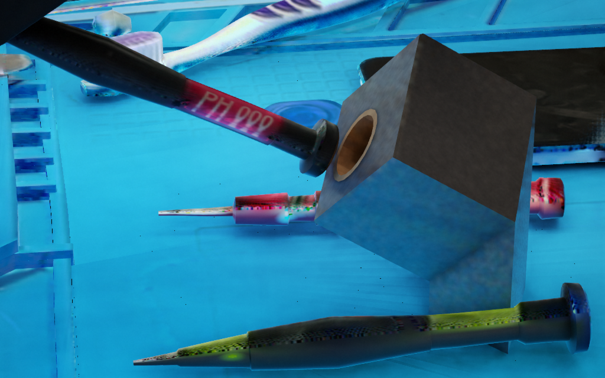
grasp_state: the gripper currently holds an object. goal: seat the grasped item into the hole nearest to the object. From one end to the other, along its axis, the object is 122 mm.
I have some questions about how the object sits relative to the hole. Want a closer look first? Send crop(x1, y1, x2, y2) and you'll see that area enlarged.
crop(170, 0, 470, 300)
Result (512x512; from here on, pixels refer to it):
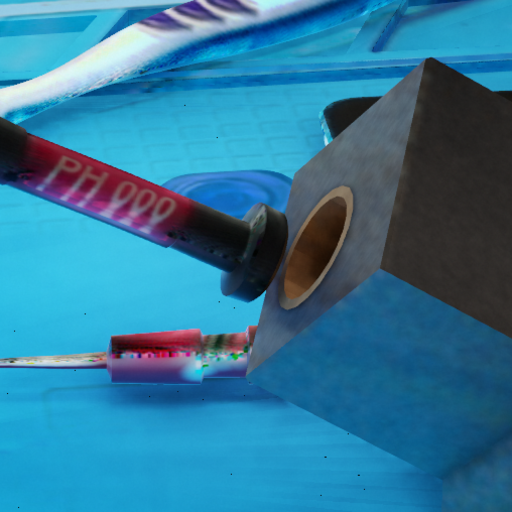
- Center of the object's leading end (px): (268, 259)
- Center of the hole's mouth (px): (314, 247)
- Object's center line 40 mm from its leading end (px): (24, 158)
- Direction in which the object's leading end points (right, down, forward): [0.88, 0.36, 0.30]
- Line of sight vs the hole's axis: 71°
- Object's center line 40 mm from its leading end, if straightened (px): (35, 136)
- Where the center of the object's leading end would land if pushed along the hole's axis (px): (285, 268)

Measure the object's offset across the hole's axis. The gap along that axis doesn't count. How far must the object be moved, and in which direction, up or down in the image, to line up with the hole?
4.7 mm up

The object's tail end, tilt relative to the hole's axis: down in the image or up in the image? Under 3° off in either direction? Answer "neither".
Down

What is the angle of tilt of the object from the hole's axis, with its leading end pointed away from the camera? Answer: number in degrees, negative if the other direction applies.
0

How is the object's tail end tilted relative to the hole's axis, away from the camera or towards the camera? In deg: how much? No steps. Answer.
0°

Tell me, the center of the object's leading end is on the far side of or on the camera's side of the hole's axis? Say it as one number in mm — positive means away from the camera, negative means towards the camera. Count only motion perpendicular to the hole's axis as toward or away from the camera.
7.2
